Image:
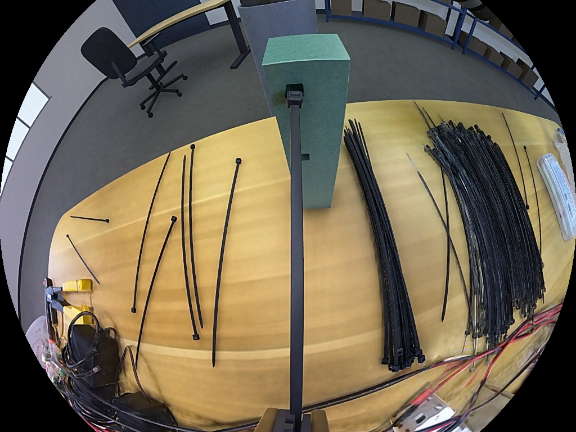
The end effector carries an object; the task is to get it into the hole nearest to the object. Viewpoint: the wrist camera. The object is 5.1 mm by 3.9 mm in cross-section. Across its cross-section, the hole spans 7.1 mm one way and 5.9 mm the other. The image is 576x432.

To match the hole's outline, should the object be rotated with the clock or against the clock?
against
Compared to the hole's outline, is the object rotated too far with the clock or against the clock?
with
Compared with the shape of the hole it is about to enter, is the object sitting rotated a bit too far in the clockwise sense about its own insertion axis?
Yes
